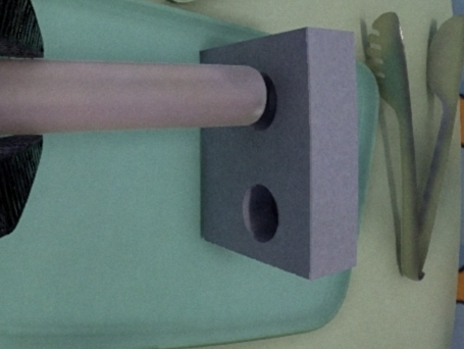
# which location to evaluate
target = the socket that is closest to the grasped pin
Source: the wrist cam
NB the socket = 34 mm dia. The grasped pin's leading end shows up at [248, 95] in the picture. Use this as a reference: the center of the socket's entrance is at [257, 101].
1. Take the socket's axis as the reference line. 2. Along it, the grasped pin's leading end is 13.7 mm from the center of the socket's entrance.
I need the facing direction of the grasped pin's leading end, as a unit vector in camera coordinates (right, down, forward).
[0.84, -0.02, 0.54]
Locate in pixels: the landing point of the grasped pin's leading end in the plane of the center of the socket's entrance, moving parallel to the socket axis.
[269, 95]
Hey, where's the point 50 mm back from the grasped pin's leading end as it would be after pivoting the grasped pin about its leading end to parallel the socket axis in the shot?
[160, 96]
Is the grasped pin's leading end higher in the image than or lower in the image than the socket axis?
Higher
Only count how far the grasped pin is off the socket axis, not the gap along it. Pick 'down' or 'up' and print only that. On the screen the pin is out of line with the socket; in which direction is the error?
up
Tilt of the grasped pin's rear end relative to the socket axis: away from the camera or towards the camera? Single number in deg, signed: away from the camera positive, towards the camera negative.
-4
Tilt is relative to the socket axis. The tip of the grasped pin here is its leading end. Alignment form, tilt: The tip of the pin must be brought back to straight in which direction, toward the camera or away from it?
The tip must be brought back 4° toward the camera.
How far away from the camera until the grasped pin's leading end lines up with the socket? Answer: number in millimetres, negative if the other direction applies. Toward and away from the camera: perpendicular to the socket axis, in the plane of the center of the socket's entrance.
+11
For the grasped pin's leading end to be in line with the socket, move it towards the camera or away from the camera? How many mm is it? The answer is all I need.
Away, 11 mm
